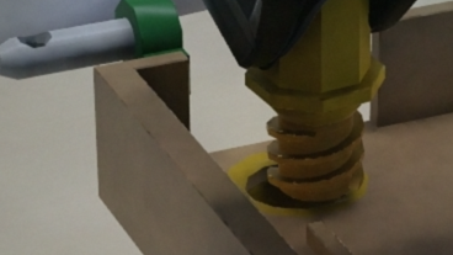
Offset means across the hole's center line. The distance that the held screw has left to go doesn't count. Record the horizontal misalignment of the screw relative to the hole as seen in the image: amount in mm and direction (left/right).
3.6 mm right

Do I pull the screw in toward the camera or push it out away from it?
Push it out away from the camera, 5.2 mm.

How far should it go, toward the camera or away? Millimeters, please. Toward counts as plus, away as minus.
-5.2 mm
